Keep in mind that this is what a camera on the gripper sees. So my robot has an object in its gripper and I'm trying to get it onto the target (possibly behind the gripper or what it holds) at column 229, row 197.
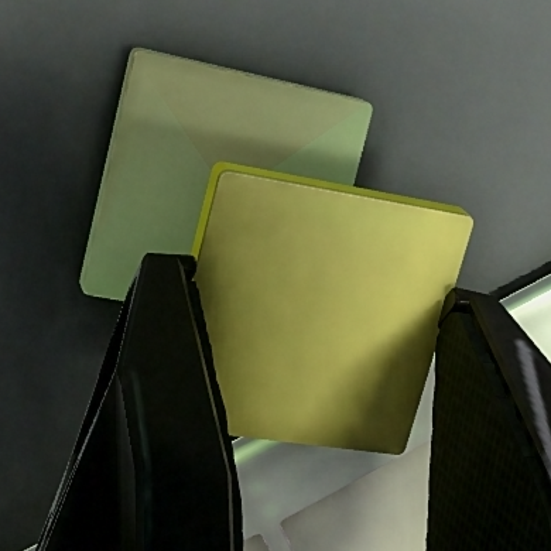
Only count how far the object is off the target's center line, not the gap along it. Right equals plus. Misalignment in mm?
5.0 mm
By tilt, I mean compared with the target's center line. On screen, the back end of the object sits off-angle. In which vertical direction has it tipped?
Down
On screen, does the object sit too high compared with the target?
No
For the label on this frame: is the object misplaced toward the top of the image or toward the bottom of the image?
Bottom
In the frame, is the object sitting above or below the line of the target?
Below
